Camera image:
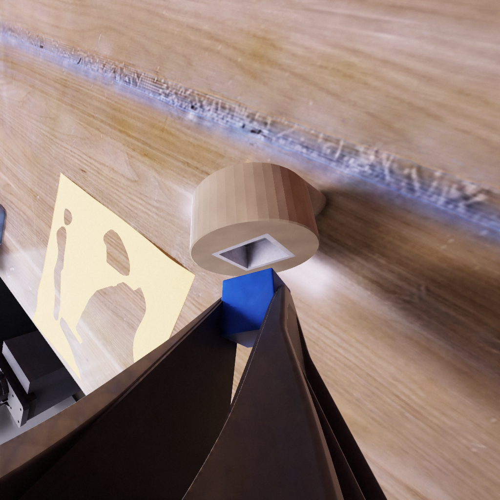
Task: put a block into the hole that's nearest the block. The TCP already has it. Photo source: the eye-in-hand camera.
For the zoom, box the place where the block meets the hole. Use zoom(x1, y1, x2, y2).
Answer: zoom(190, 180, 360, 350)
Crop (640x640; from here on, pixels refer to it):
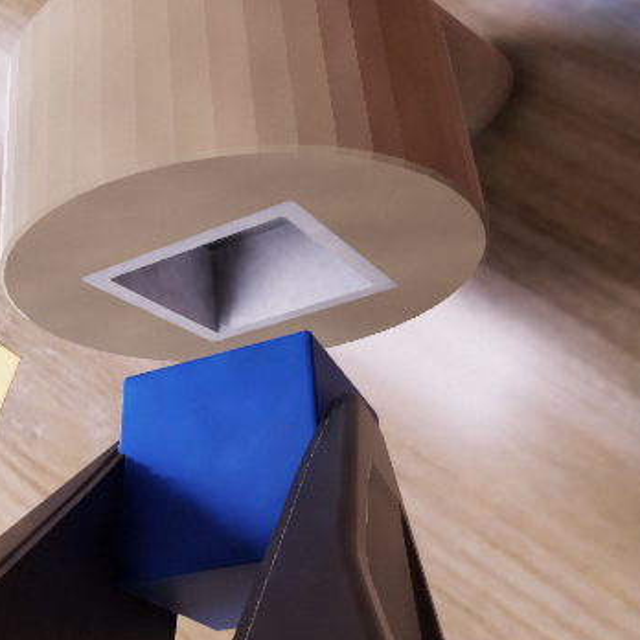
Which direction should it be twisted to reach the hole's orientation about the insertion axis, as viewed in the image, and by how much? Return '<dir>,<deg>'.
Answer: counterclockwise,7
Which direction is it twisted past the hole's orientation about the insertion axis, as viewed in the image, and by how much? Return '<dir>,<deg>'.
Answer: clockwise,7
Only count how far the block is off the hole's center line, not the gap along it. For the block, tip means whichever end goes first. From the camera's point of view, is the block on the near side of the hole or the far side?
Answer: The near side.
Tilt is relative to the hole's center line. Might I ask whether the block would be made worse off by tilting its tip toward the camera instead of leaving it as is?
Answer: No
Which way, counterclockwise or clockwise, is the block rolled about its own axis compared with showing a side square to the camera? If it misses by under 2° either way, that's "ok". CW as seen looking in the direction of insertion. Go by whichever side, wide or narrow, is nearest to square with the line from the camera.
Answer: counterclockwise
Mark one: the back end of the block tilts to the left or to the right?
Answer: left
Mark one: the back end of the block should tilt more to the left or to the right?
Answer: right
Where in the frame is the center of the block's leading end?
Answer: (255, 395)
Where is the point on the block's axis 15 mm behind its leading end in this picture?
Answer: (260, 508)
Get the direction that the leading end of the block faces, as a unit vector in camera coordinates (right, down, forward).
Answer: [-0.02, -0.81, 0.59]
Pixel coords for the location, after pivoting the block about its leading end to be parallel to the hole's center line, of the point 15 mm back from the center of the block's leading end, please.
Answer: (266, 513)
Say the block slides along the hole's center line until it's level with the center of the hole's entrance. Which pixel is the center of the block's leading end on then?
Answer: (243, 268)
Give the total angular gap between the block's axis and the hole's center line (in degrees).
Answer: 11
